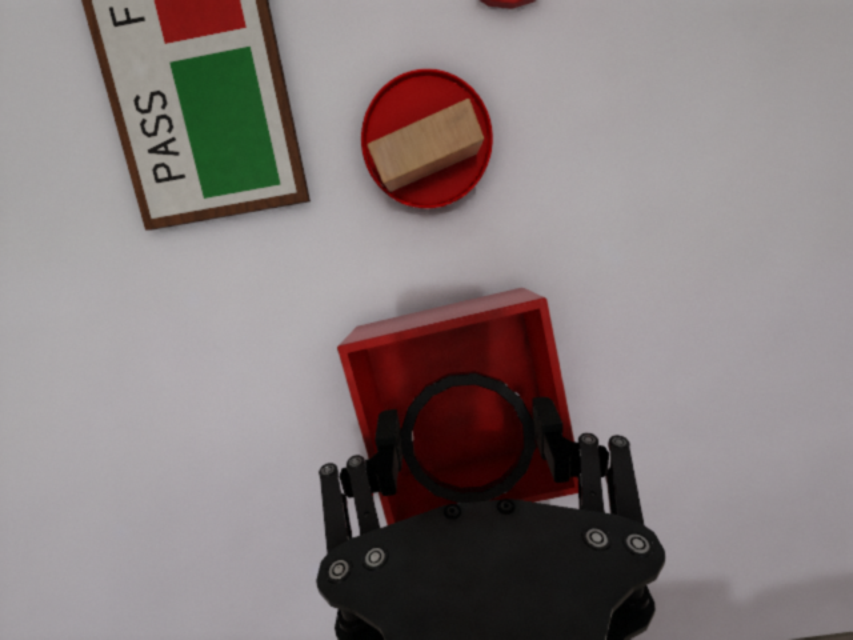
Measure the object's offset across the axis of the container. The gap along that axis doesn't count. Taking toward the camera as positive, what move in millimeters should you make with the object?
4 mm

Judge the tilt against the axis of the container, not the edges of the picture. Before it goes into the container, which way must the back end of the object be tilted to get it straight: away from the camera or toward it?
The back end must be tilted 5° away from the camera.

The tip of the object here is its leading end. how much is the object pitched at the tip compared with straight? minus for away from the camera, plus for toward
-5°

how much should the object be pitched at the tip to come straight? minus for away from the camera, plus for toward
+5°
